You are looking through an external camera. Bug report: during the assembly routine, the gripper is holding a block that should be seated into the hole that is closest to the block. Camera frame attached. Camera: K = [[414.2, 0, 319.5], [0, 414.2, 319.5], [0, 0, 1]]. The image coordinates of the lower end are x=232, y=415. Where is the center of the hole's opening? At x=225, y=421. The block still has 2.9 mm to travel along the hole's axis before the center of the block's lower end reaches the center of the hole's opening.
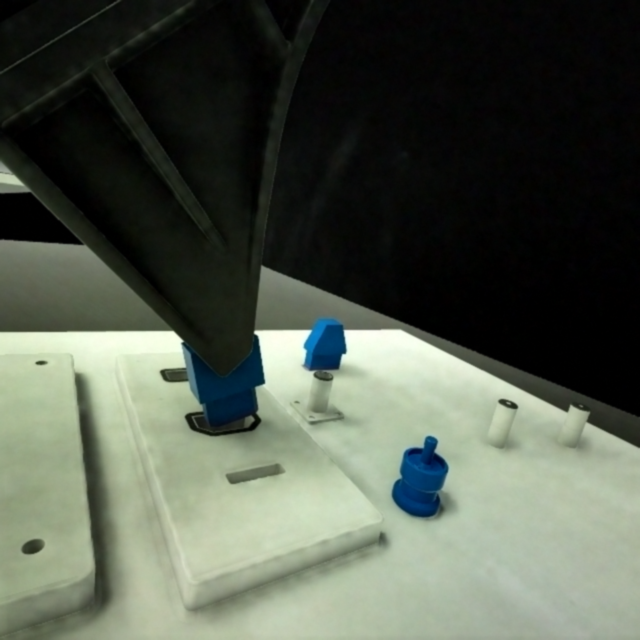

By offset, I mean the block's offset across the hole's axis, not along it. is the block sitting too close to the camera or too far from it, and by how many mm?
too close to the camera, 1 mm
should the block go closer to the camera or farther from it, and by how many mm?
farther from the camera, 1 mm
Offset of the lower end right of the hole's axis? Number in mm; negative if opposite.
2
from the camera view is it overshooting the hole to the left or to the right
to the right
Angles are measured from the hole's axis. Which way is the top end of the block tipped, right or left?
It's tipped left.
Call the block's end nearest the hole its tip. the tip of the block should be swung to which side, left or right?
left
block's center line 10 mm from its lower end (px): x=228, y=387
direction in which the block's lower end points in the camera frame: [0.09, 0.95, 0.30]
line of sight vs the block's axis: 61.6°
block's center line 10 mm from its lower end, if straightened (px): x=236, y=387
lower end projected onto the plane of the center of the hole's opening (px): x=231, y=423
